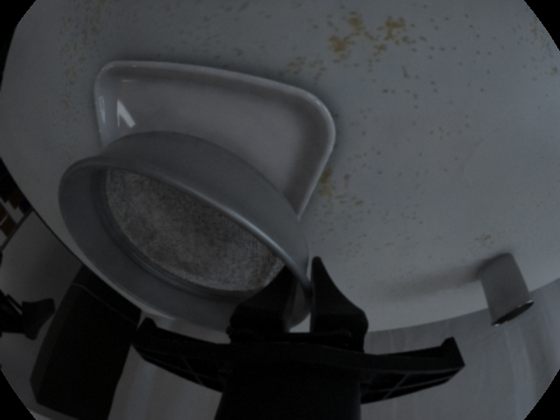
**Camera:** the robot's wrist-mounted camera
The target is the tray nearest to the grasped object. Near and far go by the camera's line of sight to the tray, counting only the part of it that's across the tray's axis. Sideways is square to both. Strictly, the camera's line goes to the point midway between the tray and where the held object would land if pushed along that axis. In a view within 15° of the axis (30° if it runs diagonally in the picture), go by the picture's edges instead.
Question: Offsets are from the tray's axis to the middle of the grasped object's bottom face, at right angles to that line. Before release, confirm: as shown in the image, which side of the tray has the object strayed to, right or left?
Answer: Right

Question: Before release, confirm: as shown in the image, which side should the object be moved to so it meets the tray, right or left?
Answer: Left
